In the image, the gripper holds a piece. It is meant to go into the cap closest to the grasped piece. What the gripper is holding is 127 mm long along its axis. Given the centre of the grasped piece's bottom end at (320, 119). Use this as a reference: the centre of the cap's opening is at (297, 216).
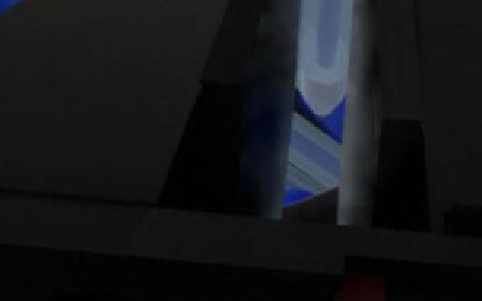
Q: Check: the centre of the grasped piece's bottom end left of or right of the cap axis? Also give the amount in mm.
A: 1.4 mm right
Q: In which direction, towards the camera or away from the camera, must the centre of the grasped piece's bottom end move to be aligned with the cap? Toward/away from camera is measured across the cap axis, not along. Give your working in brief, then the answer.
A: Leading end at (320, 119), cap at (297, 216)
Gap along the axis ≈ 21.5 mm
Pushed straight in, it lands at (312, 174)
Its miss has a component of 43.7 px away from the camera
Scale that way ≈ 5.88 px/mm
Offset = 43.7 / 5.88 = 7.4 mm
Answer: towards
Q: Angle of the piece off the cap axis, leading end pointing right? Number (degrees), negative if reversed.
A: 1
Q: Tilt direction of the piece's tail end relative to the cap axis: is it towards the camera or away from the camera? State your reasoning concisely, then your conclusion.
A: If it were straight, the piece would be seen about 24° from end-on
It's seen about 19° from end-on
Its tail end leans 24 - 19 = 5° towards the camera, so its leading end points away from the camera
Answer: towards
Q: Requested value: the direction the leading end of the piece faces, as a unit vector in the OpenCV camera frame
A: [-0.01, 0.42, 0.91]
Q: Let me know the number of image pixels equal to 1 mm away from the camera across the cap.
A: 6.0
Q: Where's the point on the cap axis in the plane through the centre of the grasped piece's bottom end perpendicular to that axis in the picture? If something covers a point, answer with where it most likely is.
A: (304, 163)
